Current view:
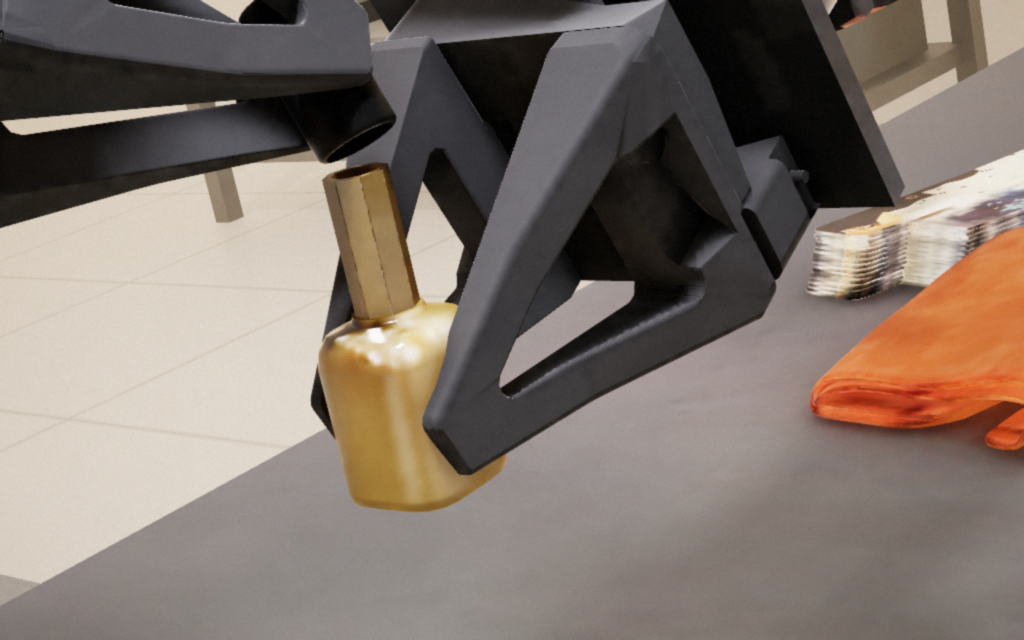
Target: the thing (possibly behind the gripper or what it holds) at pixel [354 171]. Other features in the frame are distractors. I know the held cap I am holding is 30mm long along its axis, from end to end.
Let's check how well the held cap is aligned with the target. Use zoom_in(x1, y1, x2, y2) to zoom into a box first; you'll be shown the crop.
zoom_in(300, 70, 460, 230)
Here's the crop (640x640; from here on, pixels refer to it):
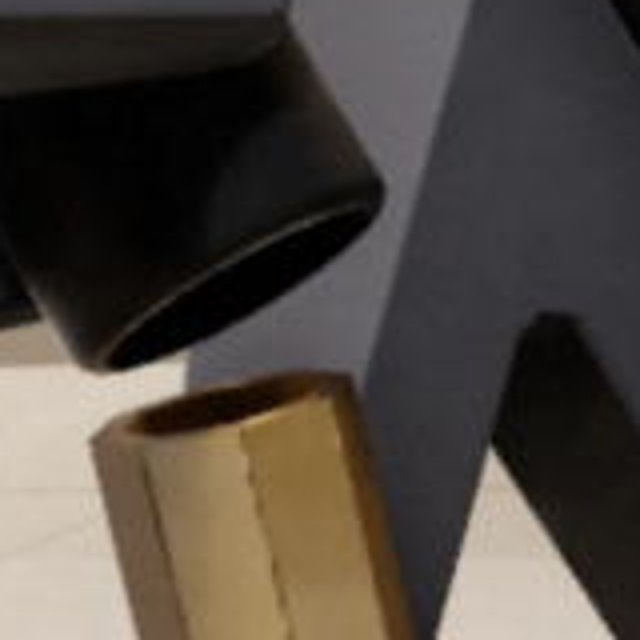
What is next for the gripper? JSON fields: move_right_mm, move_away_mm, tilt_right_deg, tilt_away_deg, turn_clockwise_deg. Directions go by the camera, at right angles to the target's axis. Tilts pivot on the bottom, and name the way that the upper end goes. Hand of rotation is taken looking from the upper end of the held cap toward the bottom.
{"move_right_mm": -2.0, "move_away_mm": -0.3, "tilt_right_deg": 17, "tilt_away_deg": -21, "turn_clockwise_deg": 0}
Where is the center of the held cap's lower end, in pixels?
(238, 290)
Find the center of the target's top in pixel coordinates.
(219, 406)
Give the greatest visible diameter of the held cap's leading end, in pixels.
362
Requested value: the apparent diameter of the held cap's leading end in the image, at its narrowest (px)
65
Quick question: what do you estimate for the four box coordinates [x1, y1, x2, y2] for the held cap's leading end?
[81, 194, 395, 385]
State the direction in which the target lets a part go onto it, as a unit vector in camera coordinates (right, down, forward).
[0.20, 0.94, 0.28]
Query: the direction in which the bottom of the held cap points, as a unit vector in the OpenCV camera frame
[0.51, 0.86, -0.06]
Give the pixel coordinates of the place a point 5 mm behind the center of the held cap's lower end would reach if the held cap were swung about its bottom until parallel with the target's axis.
(213, 179)
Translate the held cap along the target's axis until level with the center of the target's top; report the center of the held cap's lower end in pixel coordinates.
(263, 394)
